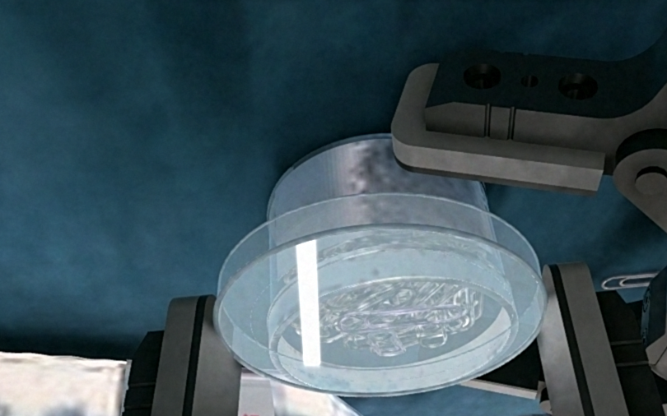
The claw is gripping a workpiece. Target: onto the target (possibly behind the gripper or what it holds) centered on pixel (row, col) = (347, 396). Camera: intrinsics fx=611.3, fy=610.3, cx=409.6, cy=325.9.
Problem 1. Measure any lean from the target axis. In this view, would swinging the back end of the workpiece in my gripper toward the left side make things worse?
Yes
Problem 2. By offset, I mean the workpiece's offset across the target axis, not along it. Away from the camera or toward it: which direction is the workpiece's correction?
Away from the camera.
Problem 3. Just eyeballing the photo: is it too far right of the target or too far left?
It's too far left.
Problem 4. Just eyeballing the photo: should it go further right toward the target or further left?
It should go further right.
